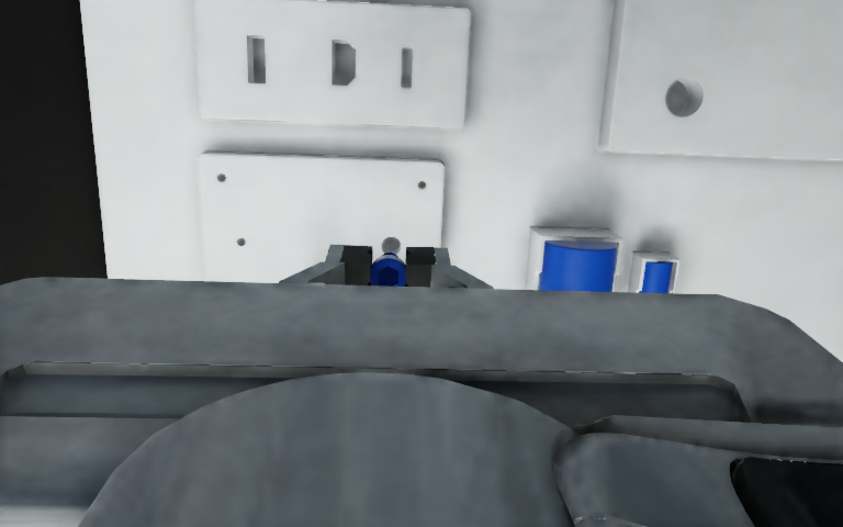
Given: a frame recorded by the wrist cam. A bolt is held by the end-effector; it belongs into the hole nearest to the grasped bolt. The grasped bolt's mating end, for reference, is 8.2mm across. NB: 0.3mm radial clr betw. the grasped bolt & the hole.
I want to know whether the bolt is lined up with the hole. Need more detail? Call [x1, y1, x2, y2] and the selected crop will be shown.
[330, 180, 450, 300]
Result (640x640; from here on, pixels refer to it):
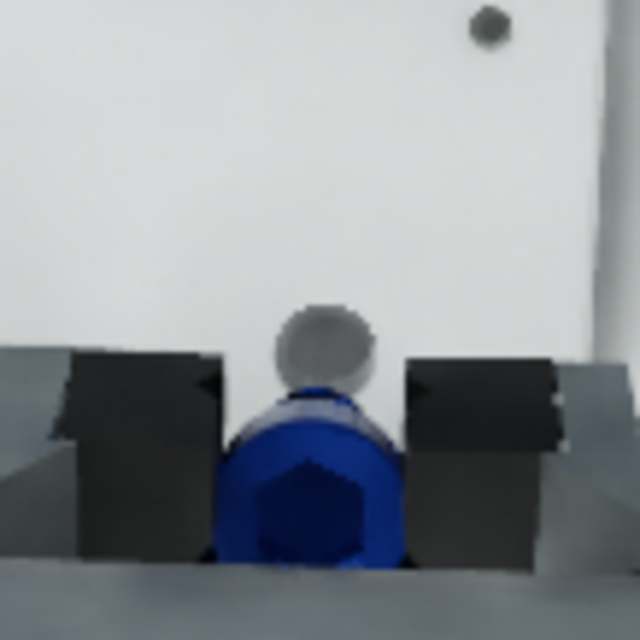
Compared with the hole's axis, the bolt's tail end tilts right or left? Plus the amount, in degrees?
0 degrees
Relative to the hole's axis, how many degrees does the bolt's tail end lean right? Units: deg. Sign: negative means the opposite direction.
0
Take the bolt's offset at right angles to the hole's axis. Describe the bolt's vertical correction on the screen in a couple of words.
Move it down
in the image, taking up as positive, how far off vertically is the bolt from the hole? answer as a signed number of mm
+4.0 mm
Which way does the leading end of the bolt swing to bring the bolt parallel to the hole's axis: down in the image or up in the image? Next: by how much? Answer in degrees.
Up, 4 degrees
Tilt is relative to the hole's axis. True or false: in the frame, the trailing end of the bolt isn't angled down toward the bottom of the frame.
True
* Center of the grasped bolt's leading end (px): (316, 442)
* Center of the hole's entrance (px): (325, 354)
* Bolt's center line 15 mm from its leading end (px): (313, 480)
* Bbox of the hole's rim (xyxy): [274, 305, 375, 403]
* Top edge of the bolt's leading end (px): (315, 385)
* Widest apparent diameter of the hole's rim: 102 px
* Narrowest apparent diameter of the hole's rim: 98 px
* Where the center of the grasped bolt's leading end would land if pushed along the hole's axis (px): (322, 309)
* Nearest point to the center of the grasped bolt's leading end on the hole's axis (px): (320, 496)
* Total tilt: 4 degrees
